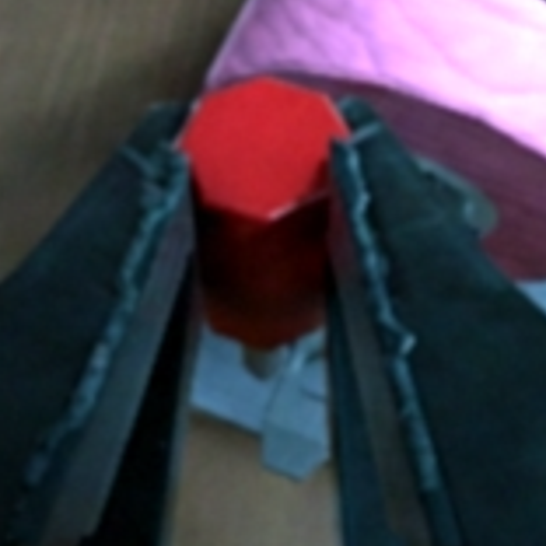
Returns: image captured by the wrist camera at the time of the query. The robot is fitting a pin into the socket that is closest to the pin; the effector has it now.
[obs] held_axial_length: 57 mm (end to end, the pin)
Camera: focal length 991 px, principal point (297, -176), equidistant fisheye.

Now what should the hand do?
Tilt the pin's upper end 11 degrees down in the image, pivoting on its bottom. Shift the pin 9 mm right and 2 mm up in the image. Then push it straight in.
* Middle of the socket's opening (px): (325, 371)
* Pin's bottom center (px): (263, 374)
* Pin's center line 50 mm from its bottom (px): (264, 183)
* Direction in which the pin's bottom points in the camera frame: [-0.03, 0.79, 0.61]
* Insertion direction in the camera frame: [-0.02, 0.67, 0.75]

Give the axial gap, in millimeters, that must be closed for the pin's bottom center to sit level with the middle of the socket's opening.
Unclear from nearly end-on: probably 4 to 20 mm. A look from the side would help.
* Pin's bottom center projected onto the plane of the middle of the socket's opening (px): (263, 383)
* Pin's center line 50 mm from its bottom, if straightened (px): (257, 277)
